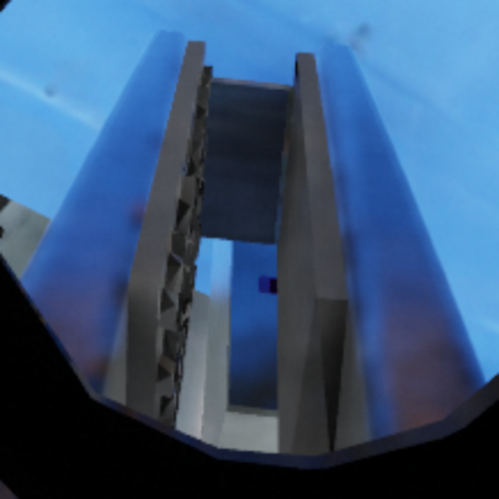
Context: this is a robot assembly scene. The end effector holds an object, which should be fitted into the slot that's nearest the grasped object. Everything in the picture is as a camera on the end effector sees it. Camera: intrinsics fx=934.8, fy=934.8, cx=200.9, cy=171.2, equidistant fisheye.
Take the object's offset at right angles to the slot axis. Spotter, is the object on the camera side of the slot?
Yes
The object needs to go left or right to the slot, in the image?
Right
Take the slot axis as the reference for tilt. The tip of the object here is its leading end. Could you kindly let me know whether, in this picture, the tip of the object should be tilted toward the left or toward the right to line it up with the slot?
The tip should be tilted toward the left.
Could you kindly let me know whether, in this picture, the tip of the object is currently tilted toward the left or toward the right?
The tip is tilted toward the right.
